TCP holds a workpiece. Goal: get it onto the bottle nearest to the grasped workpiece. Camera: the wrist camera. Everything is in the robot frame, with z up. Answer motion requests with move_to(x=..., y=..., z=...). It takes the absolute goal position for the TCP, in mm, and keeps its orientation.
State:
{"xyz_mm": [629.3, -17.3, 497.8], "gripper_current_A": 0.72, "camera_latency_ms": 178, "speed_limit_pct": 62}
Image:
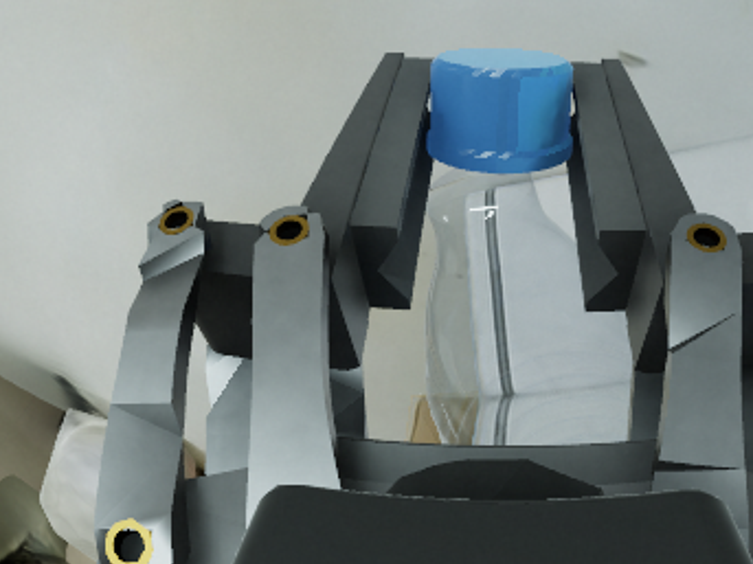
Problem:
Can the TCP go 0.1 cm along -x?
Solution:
move_to(x=628.3, y=-17.3, z=497.8)

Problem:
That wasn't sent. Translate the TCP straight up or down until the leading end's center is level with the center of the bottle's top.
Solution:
move_to(x=629.3, y=-17.3, z=489.7)
